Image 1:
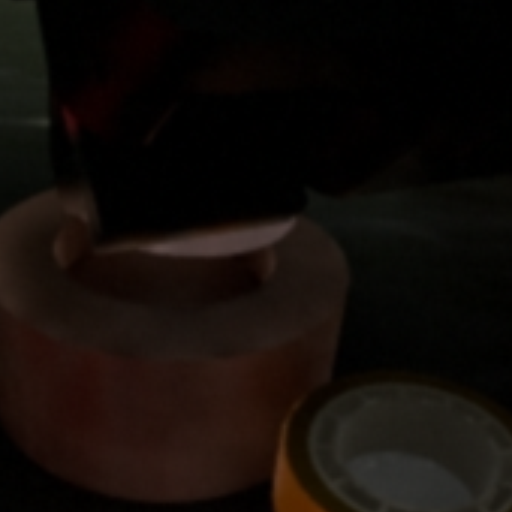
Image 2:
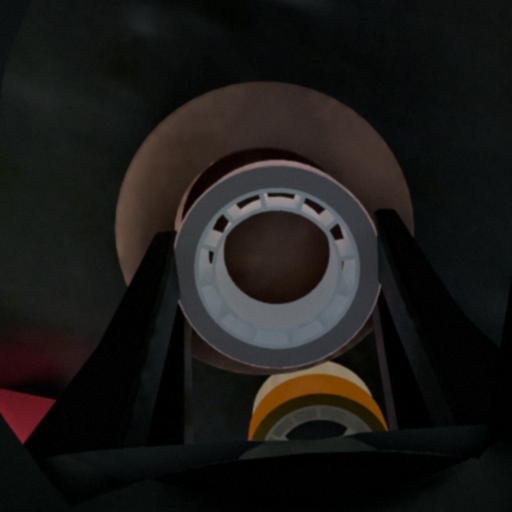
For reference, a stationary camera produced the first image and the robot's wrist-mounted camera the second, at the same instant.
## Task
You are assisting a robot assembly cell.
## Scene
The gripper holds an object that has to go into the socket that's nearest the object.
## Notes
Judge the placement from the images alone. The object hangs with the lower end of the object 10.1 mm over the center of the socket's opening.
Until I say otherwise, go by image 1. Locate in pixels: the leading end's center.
(186, 205)
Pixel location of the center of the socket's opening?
(164, 247)
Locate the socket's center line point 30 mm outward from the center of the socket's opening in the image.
(174, 108)
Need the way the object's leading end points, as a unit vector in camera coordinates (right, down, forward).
[-0.12, 0.92, 0.36]
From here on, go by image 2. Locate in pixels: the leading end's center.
(276, 253)
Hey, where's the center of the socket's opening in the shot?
(263, 237)
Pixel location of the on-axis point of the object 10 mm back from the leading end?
(276, 263)
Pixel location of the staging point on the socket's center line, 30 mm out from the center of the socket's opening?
(260, 266)
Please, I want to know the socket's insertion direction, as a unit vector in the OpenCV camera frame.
[0.03, -0.23, 0.97]
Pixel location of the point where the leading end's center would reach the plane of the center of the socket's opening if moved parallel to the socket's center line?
(276, 244)
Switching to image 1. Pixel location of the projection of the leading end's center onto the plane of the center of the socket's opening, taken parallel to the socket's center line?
(183, 249)
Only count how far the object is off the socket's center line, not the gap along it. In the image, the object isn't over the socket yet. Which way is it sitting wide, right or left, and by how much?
Right, 4 mm
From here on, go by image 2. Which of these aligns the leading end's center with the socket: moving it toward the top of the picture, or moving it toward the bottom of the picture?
up
